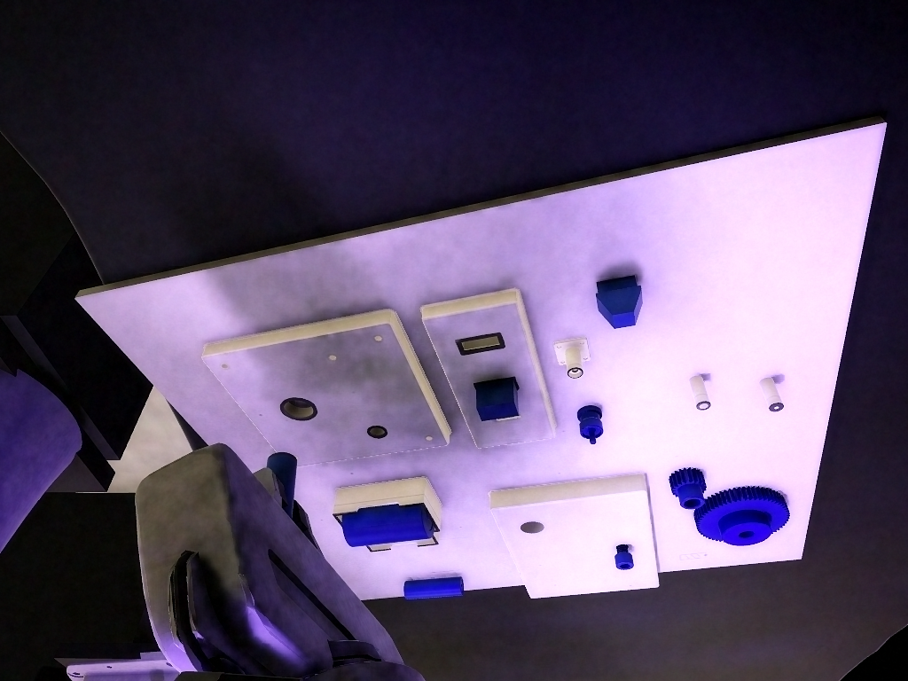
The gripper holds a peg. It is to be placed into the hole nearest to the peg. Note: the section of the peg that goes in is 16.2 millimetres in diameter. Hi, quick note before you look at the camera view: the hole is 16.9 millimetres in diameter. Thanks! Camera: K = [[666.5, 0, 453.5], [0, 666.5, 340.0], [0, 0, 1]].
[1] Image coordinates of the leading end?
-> (282, 460)

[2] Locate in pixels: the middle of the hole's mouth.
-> (298, 409)

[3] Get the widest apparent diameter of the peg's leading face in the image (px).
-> 30

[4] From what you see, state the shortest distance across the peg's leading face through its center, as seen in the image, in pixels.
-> 18

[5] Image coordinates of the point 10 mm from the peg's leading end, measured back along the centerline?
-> (280, 475)

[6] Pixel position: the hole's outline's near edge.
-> (300, 400)

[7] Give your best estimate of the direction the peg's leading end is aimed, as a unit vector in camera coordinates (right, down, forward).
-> [-0.09, -0.68, 0.73]

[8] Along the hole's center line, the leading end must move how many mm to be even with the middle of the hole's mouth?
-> 34.9 mm

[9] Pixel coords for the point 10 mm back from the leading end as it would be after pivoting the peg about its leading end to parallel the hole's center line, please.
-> (278, 475)

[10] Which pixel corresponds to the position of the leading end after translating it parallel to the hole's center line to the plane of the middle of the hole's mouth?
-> (294, 410)

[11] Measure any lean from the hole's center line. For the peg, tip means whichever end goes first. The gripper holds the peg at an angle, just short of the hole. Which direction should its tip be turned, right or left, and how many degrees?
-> Right, 6 degrees

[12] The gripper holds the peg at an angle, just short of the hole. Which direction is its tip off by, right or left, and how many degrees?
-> Left, 6 degrees

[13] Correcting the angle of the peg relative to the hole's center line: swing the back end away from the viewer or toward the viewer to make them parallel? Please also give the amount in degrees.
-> 5° away

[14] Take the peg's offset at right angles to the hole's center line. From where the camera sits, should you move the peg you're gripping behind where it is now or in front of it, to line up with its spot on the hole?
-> In front
